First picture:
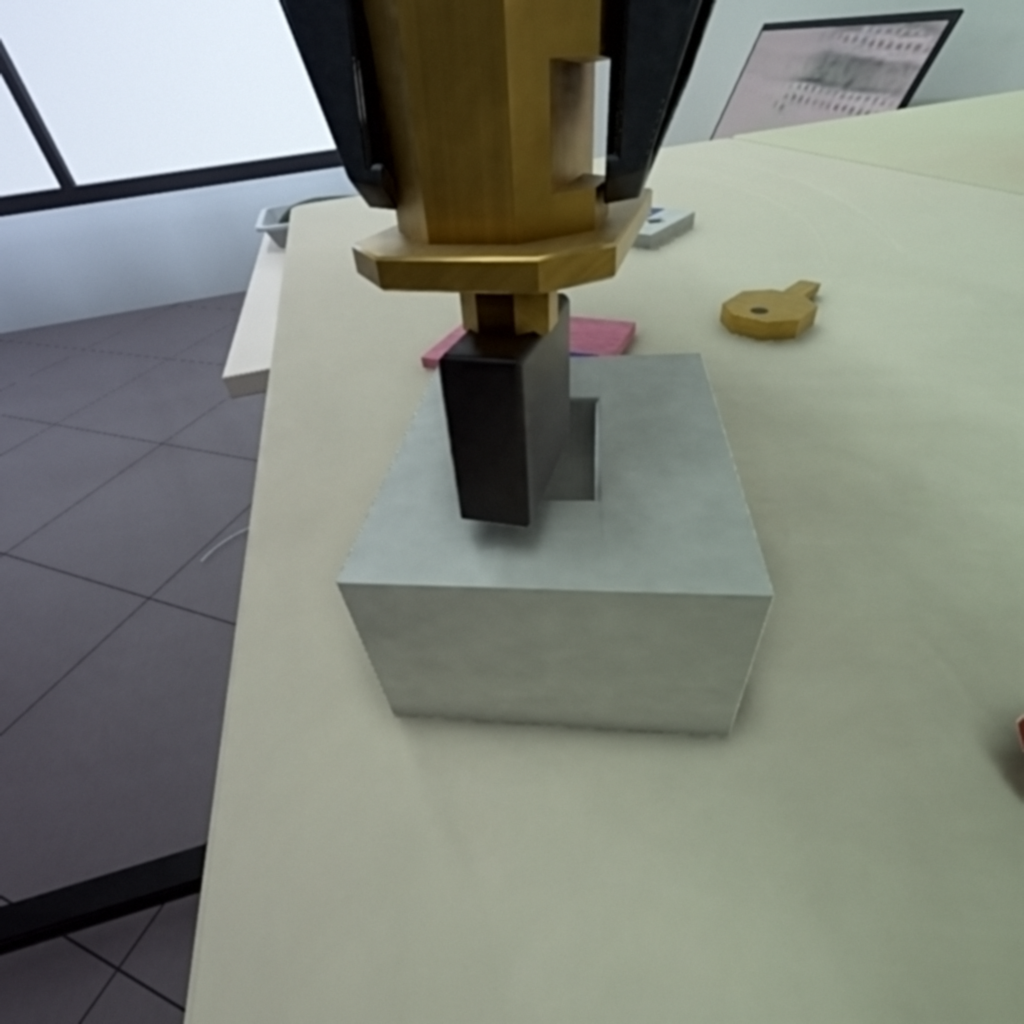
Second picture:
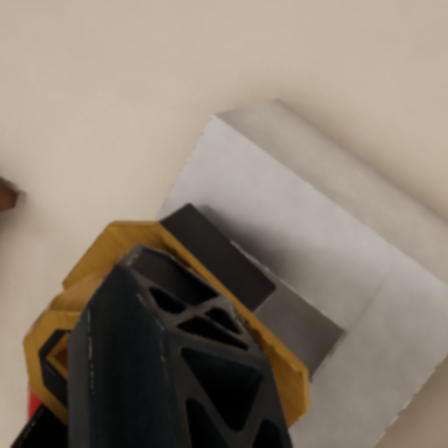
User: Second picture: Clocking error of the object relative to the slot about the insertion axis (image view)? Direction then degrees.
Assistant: CW 10 deg
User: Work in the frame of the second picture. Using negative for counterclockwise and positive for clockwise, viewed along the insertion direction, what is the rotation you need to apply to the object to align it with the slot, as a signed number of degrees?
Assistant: -10°
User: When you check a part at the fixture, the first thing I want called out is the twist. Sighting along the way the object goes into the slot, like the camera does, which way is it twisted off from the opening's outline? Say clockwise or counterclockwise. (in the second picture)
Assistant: clockwise
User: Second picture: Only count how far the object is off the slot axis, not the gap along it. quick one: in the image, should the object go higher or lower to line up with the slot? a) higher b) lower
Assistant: b
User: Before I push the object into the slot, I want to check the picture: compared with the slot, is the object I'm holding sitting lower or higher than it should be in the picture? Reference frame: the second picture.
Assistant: higher
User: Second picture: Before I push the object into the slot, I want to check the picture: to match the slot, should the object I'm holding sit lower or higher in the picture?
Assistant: lower
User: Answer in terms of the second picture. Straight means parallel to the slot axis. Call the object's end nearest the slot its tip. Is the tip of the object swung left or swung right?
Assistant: It's swung left.
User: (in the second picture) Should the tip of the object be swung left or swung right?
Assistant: It should be swung right.
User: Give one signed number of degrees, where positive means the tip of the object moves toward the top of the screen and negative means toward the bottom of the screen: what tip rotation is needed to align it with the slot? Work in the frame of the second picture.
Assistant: -3
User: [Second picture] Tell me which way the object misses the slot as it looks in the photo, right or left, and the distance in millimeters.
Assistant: Left, 10.0 millimeters
